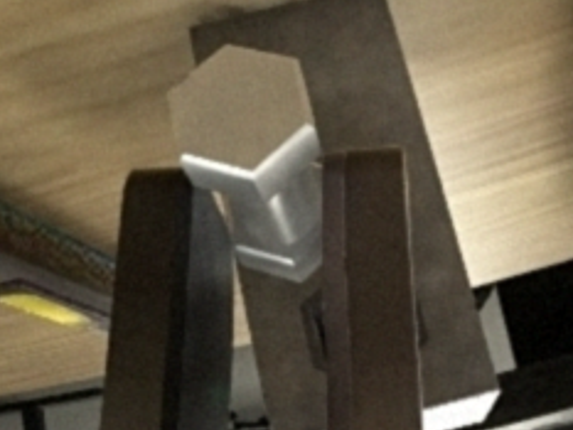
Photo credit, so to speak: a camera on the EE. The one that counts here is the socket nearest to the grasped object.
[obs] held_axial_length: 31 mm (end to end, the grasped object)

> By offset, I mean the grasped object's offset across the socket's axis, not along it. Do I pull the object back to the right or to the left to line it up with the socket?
right
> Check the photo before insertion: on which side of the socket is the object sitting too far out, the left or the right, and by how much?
The left, 6.7 mm
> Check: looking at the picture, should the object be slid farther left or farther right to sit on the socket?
Farther right
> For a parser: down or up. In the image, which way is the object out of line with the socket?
up
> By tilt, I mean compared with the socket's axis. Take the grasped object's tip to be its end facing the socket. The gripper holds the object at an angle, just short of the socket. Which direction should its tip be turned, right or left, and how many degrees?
Left, 2 degrees
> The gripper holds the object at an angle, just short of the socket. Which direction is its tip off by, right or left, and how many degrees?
Right, 2 degrees
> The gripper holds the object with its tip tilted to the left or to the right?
The tip is tilted to the right.
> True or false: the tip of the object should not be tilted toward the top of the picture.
False
